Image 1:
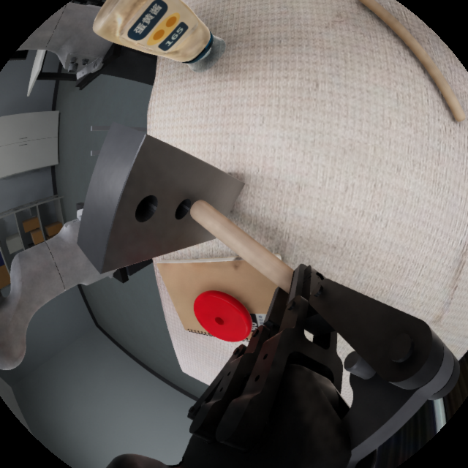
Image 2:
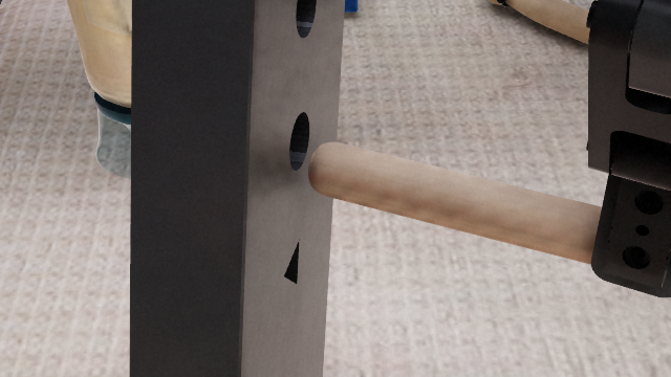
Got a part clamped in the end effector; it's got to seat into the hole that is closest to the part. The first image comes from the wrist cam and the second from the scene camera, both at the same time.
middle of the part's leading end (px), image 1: [194, 206]
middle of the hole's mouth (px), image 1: [183, 209]
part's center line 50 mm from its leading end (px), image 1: [251, 249]
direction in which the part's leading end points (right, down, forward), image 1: [-0.79, -0.60, 0.14]
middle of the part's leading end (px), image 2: [314, 164]
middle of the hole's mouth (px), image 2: [299, 141]
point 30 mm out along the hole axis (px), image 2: [407, 156]
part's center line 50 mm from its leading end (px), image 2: [488, 207]
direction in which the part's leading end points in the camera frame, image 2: [-0.91, -0.23, 0.35]
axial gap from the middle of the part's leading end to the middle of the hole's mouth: 3.1 mm
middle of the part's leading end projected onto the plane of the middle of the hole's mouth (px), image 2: [303, 163]
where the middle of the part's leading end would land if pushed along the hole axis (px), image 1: [191, 204]
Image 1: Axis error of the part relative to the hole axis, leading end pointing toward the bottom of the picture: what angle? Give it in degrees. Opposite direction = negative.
-5
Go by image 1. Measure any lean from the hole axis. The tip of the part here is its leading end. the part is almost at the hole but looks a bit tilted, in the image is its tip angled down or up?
its tip is angled up.
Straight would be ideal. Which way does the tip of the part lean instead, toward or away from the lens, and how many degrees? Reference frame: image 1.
Toward the lens, 5°
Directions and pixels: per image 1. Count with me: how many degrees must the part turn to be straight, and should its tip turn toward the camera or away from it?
5 degrees, away from the camera.
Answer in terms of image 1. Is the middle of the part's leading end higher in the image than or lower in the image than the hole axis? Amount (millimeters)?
higher, 6.2 mm
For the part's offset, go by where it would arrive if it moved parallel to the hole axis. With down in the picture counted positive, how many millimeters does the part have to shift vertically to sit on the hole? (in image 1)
6.2 mm
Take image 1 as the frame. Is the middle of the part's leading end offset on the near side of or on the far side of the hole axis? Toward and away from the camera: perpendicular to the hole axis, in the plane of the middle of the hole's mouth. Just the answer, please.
far side
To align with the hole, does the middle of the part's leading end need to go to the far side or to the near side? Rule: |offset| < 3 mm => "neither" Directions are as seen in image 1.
near side
